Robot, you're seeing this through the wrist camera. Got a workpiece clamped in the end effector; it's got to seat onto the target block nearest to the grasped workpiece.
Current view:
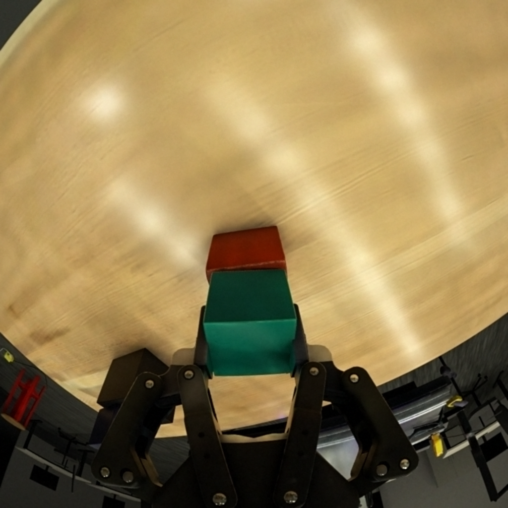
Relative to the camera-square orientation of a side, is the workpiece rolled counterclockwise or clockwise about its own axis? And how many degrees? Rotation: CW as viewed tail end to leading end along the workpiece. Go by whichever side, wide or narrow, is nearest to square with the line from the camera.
1° counterclockwise

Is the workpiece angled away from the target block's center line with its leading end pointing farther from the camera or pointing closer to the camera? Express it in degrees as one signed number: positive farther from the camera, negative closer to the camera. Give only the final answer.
1

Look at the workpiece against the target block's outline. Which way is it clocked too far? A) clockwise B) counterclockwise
A

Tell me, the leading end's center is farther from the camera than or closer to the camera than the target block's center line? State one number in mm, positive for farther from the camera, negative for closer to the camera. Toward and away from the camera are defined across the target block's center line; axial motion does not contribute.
-0.2

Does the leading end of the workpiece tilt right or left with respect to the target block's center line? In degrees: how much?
0°

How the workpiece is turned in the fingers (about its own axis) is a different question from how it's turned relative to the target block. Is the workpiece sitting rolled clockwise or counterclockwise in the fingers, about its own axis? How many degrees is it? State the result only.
2° counterclockwise

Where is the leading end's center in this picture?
(250, 299)

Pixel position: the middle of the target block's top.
(250, 297)

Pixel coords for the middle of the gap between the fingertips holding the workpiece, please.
(250, 312)

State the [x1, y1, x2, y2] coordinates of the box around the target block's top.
[203, 259, 291, 327]

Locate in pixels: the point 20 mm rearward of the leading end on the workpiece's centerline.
(250, 320)

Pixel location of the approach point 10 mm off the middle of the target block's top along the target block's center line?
(250, 307)

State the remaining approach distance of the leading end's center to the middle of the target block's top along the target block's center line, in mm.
2.6 mm

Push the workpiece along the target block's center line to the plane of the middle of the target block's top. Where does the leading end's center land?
(250, 296)
